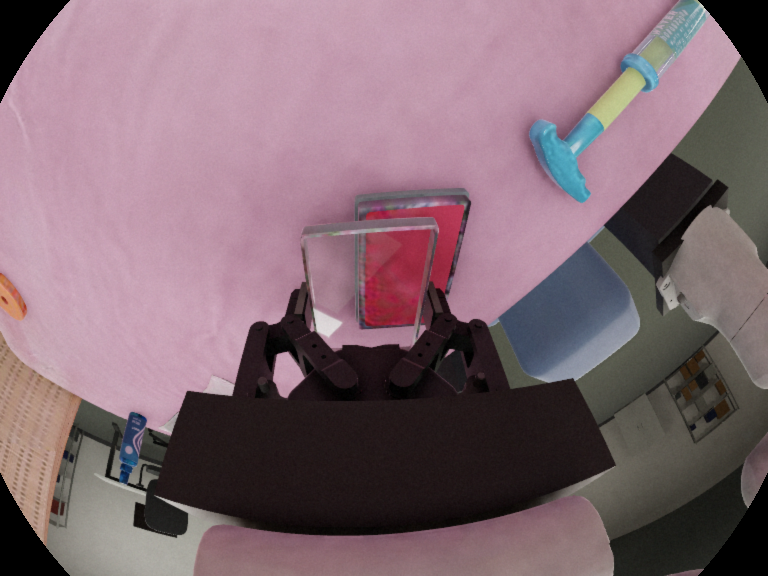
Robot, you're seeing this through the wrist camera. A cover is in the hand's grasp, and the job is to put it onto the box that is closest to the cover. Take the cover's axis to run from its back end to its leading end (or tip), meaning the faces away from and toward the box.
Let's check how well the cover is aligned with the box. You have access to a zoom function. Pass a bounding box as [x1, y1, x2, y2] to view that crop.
[190, 130, 520, 460]
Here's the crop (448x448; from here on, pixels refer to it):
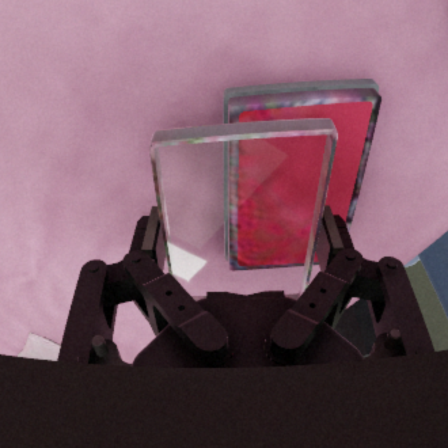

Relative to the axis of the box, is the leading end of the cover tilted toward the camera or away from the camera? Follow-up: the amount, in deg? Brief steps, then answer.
Leading end at x=240, y=225
10 mm back along its center line: x=240, y=239
If it were straight, that would be at x=241, y=239
The difference has a component of 0.2 px toward the camera
At about 1.37 px/mm, that's 0.2 / 1.37 = 0.1 mm
Its back end leans asin(0.1 / 10) = 1° that way, so its leading end points away from the camera
Answer: Away, 1°

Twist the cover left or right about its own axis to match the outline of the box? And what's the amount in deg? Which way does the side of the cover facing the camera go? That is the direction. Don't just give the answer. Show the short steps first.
Across its leading end, its midline runs from x=163, y=226 to x=315, y=224
Matched to the box, that would run from x=163, y=226 to x=315, y=224
So it's rolled about 0°
Answer: 0°

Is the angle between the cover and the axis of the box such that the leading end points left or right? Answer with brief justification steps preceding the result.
Leading end at x=240, y=225
10 mm back along its center line: x=240, y=239
If it were straight, that would be at x=241, y=239
The difference has a component of 1.1 px left
At about 1.98 px/mm, that's 1.1 / 1.98 = 0.6 mm
Its back end leans asin(0.6 / 10) = 3° that way, so its leading end points right
Answer: Right

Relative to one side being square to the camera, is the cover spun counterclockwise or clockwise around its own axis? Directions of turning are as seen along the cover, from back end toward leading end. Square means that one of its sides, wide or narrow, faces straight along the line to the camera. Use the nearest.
Clockwise

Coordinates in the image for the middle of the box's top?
x=296, y=197

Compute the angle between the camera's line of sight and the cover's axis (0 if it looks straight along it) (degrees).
44°

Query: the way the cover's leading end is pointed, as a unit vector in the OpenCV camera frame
[-0.07, -0.68, 0.73]

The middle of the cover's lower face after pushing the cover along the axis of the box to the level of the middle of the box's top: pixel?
x=237, y=205

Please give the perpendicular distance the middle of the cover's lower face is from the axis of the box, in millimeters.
32.6 mm

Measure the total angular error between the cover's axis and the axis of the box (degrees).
3°
